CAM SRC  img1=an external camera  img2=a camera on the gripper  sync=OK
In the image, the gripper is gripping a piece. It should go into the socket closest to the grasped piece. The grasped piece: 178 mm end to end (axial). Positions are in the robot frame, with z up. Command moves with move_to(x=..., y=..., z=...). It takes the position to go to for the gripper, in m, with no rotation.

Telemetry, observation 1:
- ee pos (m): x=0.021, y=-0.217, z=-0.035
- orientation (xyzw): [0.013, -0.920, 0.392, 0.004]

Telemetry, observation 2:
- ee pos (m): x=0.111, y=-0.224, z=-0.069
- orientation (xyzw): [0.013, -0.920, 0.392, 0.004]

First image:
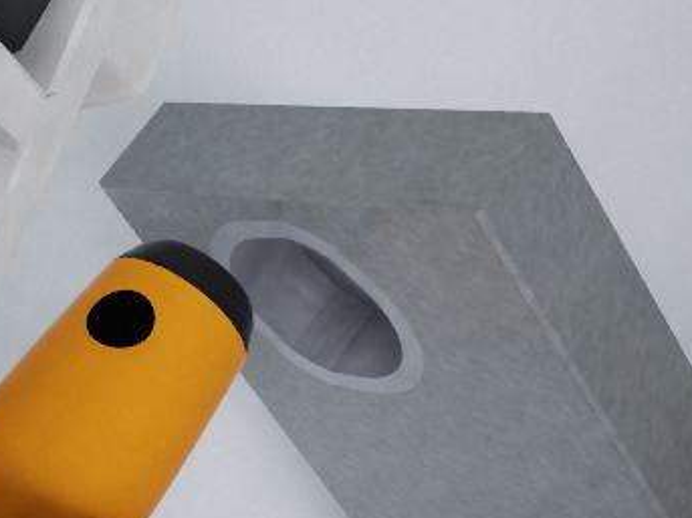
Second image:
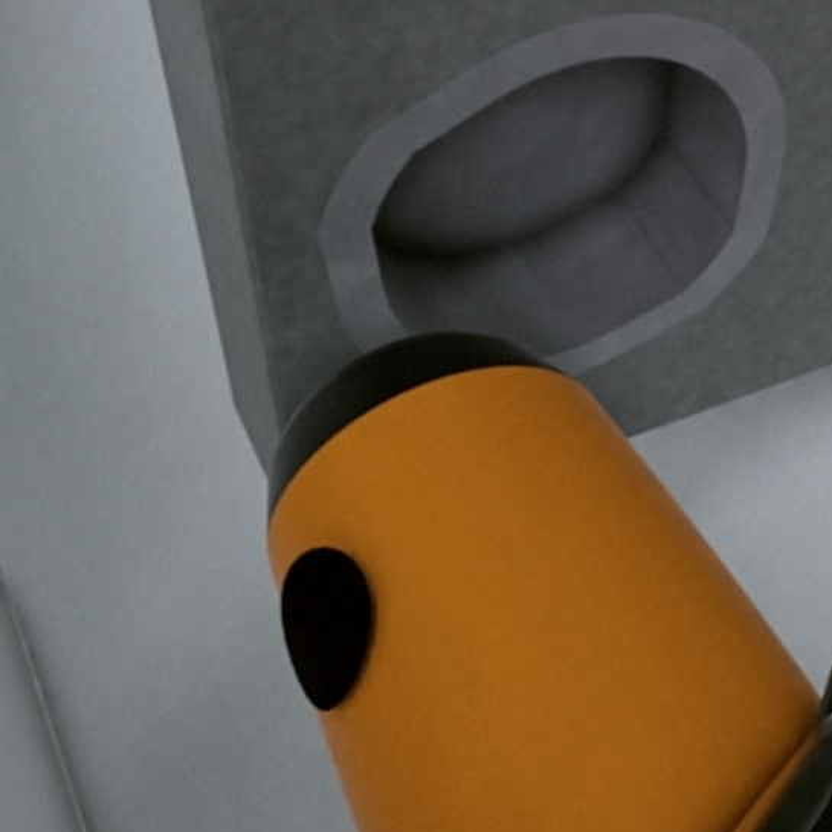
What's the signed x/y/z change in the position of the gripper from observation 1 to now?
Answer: x=0.090, y=-0.007, z=-0.034
